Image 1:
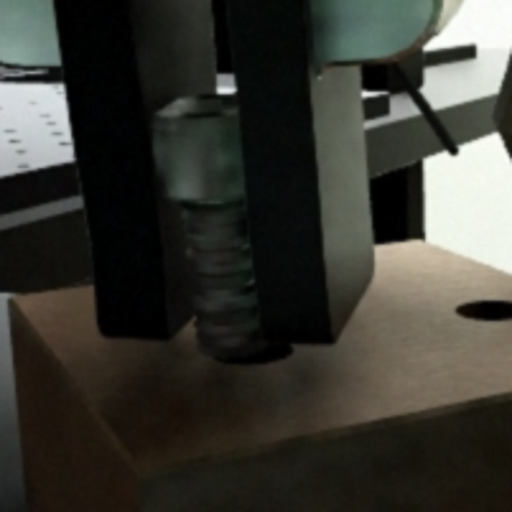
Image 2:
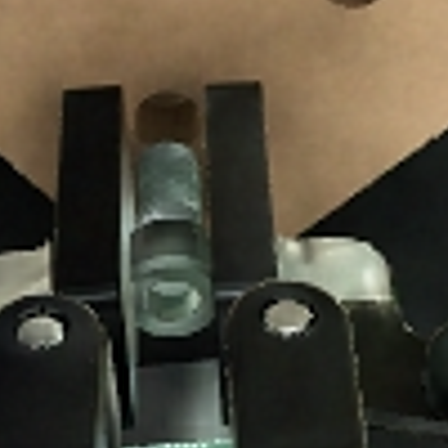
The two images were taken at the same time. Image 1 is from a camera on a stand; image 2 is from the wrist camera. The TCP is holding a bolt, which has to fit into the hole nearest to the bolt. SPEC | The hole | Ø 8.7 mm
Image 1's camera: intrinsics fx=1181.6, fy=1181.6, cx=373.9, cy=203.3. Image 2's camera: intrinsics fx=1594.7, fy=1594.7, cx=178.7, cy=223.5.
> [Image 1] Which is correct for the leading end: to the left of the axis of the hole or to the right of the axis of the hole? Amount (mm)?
1.9 mm left

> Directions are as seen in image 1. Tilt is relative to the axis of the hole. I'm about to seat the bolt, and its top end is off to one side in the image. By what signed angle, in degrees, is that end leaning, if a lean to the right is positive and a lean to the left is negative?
-2°

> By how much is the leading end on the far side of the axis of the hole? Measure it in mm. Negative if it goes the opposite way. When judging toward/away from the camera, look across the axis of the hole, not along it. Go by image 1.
-4.5

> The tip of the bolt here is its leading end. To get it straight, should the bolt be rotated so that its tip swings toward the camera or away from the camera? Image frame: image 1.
Toward the camera

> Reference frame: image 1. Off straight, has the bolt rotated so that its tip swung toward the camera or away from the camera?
Away from the camera

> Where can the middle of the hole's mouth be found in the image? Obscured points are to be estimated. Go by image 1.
[252, 352]

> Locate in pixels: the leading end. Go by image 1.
[234, 342]

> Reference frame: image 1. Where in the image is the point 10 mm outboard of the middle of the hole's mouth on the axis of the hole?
[248, 261]

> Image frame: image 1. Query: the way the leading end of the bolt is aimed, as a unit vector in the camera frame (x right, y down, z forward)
[0.06, 0.95, 0.29]

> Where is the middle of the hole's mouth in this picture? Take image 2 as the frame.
[167, 121]

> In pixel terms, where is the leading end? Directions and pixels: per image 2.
[167, 166]

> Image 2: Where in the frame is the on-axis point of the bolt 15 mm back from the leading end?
[170, 245]

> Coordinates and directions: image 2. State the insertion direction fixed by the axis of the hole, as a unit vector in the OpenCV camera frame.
[-0.02, -0.56, 0.83]

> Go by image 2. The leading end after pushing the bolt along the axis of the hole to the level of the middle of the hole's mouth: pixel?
[167, 155]

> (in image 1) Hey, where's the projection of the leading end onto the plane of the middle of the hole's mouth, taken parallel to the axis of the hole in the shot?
[235, 366]
